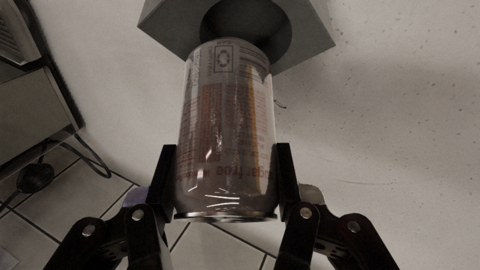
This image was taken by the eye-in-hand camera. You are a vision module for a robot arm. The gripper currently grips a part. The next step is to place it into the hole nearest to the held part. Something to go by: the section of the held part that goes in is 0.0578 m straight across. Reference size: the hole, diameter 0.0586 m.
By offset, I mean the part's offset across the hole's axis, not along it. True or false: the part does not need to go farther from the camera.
True

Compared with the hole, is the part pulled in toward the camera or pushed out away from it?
Pushed out

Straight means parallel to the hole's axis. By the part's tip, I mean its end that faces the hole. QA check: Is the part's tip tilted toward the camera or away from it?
The tip is tilted 4° toward the camera.

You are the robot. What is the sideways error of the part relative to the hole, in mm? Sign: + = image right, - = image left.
-10.6 mm

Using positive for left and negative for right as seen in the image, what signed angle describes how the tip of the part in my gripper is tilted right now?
2°

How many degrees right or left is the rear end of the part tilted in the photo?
2° right.

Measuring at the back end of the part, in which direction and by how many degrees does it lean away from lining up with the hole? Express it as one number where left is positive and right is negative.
-2°
